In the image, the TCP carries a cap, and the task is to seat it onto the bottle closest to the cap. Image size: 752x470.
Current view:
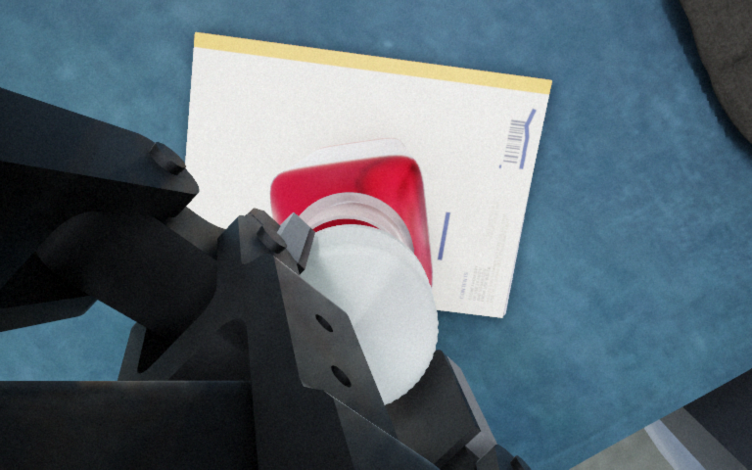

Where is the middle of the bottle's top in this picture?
x=346, y=276
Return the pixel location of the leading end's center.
x=351, y=303
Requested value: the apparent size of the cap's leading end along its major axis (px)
160
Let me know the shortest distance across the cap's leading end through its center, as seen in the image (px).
152
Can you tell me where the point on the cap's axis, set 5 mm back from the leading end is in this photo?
x=350, y=310
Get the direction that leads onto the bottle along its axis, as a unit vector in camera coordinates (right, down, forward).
[0.00, -0.22, 0.97]
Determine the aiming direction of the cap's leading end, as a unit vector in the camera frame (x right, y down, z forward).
[-0.01, -0.24, 0.97]
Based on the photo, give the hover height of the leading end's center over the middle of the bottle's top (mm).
14
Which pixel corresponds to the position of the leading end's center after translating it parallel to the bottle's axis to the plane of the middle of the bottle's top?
x=353, y=286
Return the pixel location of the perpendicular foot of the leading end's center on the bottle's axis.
x=343, y=292
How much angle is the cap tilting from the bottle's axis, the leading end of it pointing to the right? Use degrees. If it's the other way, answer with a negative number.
0
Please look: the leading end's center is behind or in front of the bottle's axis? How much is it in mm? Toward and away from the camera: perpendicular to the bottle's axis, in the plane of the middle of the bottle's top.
3 mm behind
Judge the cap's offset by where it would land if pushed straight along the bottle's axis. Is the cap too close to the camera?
No.
